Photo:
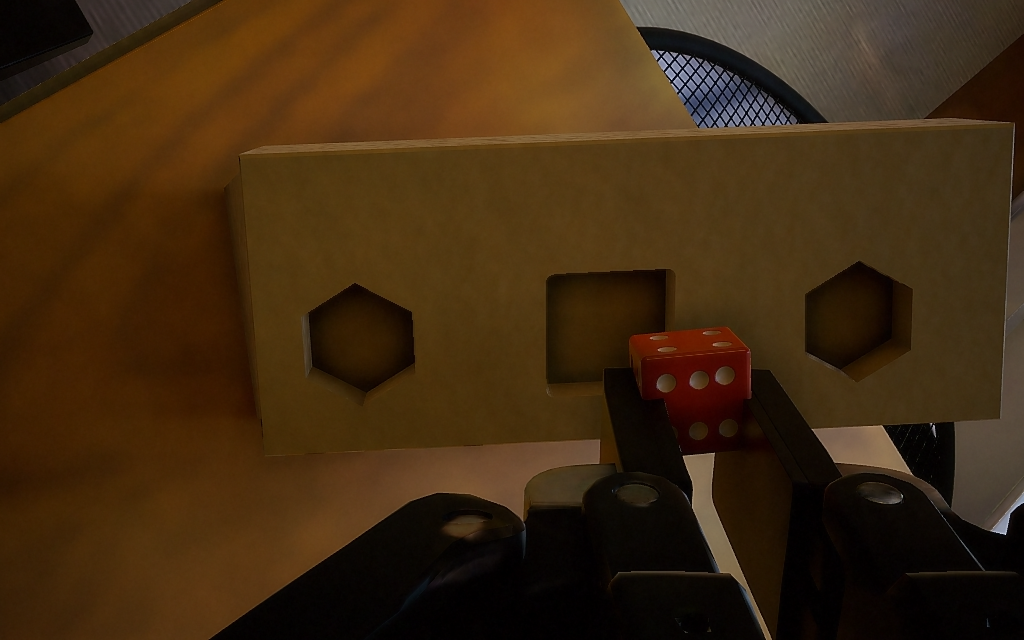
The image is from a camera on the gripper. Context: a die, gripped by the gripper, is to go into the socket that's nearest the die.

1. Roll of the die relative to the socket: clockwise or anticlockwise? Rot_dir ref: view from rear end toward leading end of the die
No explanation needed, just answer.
Anticlockwise
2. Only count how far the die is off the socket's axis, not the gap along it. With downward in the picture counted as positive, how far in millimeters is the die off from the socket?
+3 mm
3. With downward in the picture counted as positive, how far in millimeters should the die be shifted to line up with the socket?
-3 mm
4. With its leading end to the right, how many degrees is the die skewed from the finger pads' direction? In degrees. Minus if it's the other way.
-1
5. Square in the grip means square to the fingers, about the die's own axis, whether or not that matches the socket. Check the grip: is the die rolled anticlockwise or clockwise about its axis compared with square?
Anticlockwise
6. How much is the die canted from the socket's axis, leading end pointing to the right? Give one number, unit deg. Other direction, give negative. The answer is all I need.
0
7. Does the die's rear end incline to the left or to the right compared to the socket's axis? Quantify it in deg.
0 degrees
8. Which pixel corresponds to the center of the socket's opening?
(610, 333)
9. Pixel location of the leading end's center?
(679, 377)
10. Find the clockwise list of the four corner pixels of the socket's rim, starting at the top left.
(543, 274), (675, 268), (676, 391), (547, 397)
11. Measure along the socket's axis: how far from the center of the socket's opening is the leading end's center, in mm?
Hard to tell when looking along the axis: probably 11 to 30 mm. A side view would settle it.
